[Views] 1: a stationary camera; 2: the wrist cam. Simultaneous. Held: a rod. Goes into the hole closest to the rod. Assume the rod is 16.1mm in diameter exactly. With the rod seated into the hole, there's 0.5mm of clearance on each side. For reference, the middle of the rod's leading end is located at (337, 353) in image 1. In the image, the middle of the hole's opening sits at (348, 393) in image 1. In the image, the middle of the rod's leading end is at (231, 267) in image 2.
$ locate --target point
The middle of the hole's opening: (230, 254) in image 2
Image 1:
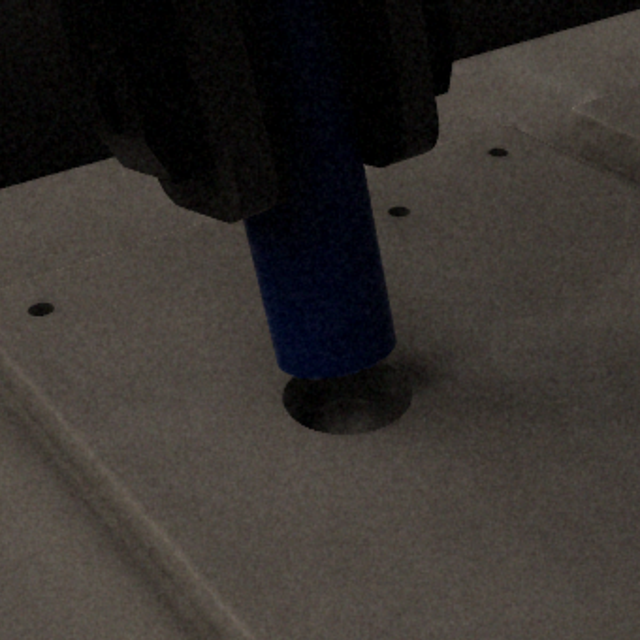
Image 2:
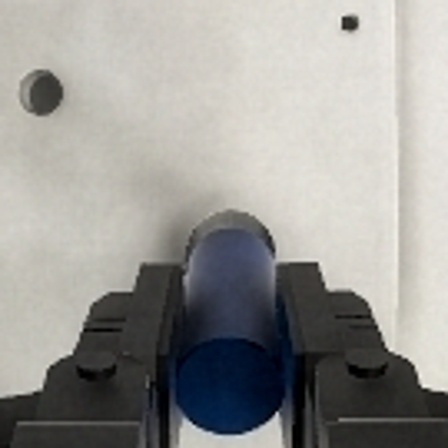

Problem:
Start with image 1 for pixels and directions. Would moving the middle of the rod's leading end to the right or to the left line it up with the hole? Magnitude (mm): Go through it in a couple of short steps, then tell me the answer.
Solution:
Leading end at (337, 353), hole at (348, 393)
Gap along the axis ≈ 5.7 mm
Pushed straight in, it lands at (339, 387)
Its miss has a component of 8.5 px to the left
Scale that way ≈ 7.41 px/mm
Offset = 8.5 / 7.41 = 1.1 mm
=> 1.1 mm right
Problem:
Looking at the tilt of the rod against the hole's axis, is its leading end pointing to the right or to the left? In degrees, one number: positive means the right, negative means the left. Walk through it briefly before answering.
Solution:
Leading end at (337, 353)
30 mm back along its center line: (290, 132)
If it were straight, that would be at (327, 144)
The difference has a component of 37.3 px to the left
At about 8.4 px/mm, that's 37.3 / 8.4 = 4.4 mm
Its rear end leans asin(4.4 / 30) = 8° that way, so its leading end points to the right
=> +8
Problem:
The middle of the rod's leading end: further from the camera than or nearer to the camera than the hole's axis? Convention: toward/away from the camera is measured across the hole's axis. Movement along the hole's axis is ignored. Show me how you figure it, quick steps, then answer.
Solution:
Leading end at (337, 353), hole at (348, 393)
Gap along the axis ≈ 5.7 mm
Pushed straight in, it lands at (339, 387)
Its miss has a component of 6.3 px further from the camera
Scale that way ≈ 4.39 px/mm
Offset = 6.3 / 4.39 = 1.4 mm
=> further
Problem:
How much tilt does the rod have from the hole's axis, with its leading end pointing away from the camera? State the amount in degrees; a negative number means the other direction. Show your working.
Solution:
If it were straight, the rod would be seen about 55° from end-on
It's seen about 67° from end-on
Its rear end leans 67 - 55 = 12° further from the camera, so its leading end points nearer to the camera
=> -12
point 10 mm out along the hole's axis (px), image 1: (345, 331)
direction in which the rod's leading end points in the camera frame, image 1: [0.15, 0.89, 0.43]
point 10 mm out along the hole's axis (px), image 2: (229, 260)
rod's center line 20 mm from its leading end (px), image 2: (230, 308)
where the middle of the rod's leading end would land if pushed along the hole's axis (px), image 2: (231, 263)
